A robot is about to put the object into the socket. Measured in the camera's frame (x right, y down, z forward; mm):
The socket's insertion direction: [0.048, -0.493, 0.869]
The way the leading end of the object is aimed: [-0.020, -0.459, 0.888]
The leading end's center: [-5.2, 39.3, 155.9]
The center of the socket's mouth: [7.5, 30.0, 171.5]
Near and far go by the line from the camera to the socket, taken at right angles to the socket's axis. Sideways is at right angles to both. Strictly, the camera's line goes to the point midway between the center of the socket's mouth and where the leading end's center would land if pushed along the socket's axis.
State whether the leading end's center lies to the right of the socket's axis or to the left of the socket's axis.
left

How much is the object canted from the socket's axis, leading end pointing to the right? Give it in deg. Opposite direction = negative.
-4

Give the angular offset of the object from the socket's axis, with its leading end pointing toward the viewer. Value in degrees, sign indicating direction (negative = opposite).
-2

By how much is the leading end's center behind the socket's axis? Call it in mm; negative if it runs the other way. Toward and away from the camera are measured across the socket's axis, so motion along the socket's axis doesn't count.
0.9
